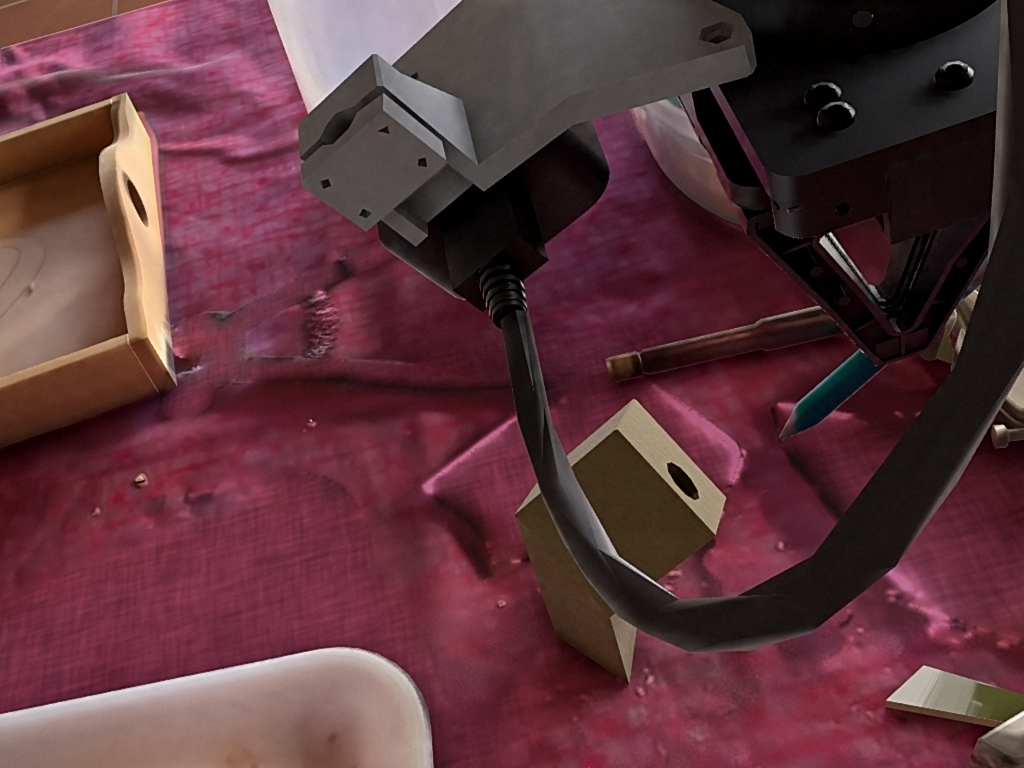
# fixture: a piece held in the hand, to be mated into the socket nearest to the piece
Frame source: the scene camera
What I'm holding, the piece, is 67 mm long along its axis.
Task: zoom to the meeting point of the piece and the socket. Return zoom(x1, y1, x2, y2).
zoom(610, 310, 870, 570)
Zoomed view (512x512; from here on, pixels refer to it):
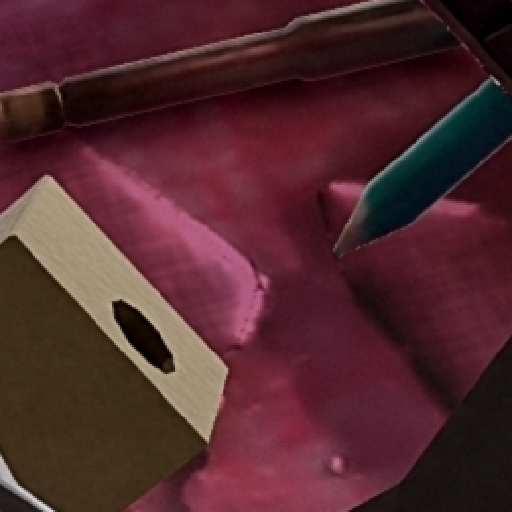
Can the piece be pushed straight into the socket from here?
No. Tilt the piece's rear end 2 degrees toward the bottom of the picture and 3 degrees further from the camera, pivoting on its leading end. Shift the piece 7.0 mm toward the top of the picture and 3.5 mm further from the camera. Then guide it straight in.
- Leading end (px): [335, 253]
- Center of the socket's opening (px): [143, 336]
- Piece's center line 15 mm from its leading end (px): [423, 177]
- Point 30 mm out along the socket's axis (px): [316, 198]
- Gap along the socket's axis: 28.2 mm
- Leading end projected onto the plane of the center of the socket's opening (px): [170, 383]
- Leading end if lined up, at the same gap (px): [305, 207]
